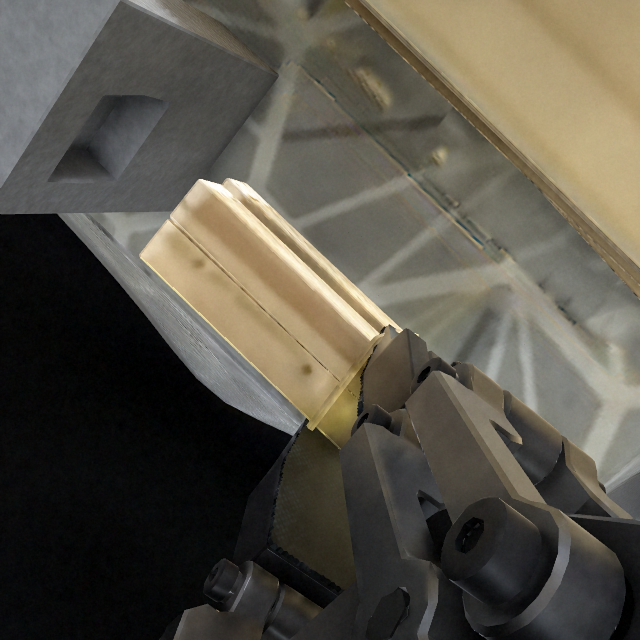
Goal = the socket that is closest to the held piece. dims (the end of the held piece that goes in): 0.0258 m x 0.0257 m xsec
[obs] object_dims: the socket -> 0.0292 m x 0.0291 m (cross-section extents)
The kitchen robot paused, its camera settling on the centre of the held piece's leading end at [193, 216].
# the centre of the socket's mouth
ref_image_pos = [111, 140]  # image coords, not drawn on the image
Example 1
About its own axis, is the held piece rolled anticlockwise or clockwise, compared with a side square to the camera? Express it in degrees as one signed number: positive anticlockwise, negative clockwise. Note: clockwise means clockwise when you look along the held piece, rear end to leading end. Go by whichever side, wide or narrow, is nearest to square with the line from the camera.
+14
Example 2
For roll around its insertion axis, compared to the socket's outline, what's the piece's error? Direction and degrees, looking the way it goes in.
Clockwise 5°
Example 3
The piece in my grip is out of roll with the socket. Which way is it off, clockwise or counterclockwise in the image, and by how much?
Clockwise, by 5°.
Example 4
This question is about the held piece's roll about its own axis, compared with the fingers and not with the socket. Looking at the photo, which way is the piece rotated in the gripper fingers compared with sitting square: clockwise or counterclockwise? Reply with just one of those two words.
clockwise
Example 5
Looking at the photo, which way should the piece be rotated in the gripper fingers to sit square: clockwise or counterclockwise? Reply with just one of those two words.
counterclockwise
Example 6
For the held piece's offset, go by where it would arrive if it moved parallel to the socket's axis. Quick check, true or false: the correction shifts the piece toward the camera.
False
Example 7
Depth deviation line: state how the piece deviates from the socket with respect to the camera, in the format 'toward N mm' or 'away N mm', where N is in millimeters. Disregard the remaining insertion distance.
toward 7.4 mm
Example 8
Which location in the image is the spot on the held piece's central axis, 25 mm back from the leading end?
[266, 285]
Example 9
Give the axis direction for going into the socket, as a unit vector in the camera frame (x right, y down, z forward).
[-0.72, -0.69, 0.11]
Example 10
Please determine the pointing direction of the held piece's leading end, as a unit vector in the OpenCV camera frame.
[-0.72, -0.68, 0.12]
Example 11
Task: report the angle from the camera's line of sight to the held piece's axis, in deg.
70
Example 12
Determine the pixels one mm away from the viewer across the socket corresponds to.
1.9
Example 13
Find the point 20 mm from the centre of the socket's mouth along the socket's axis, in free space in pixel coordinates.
[165, 191]
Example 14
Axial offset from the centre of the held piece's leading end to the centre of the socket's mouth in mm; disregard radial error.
32.5 mm
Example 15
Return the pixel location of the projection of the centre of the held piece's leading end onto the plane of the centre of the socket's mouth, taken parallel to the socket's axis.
[102, 128]
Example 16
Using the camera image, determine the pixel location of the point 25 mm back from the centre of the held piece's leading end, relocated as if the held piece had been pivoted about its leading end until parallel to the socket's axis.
[266, 286]
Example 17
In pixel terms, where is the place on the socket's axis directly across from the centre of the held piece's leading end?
[199, 224]
